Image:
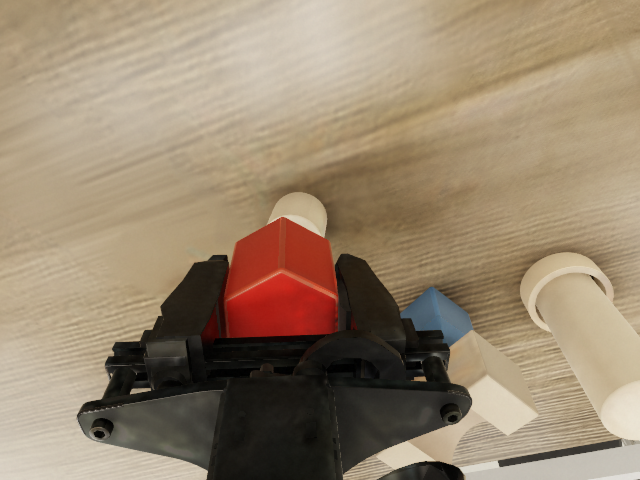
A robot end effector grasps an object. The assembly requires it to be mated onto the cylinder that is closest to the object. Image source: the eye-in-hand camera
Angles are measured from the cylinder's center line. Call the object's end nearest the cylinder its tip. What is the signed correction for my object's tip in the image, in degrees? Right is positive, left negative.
8°
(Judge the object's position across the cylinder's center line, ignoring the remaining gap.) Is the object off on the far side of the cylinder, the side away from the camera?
No
